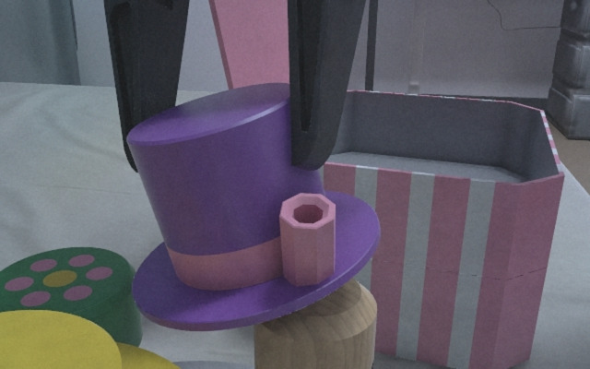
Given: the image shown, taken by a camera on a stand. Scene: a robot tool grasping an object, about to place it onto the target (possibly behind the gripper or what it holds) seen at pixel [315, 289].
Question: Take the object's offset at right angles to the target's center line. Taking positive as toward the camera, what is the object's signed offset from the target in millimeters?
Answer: -5 mm
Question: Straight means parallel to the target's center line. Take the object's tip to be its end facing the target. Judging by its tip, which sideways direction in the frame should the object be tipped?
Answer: Left
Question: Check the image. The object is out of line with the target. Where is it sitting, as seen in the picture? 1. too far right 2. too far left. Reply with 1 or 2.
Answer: 2
